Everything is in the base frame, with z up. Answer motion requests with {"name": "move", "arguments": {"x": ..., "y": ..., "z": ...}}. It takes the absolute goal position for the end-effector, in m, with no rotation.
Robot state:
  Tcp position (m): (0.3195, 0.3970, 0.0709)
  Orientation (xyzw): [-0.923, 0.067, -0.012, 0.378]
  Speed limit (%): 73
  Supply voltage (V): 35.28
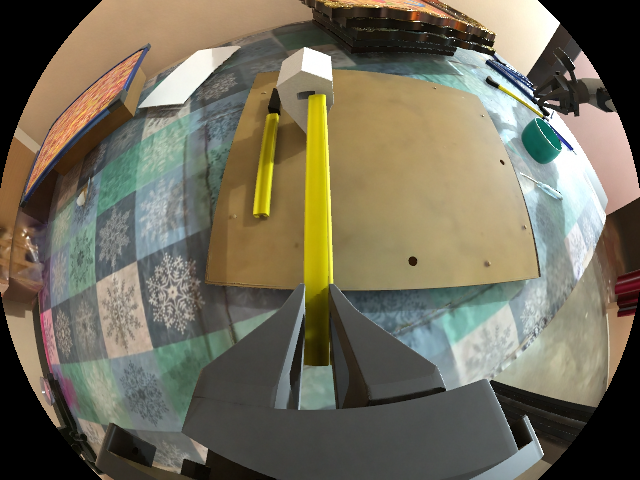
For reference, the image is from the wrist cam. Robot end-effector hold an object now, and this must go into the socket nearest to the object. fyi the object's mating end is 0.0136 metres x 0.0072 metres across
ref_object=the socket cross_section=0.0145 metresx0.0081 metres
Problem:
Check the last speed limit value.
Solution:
73%
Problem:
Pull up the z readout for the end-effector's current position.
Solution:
0.0709 m
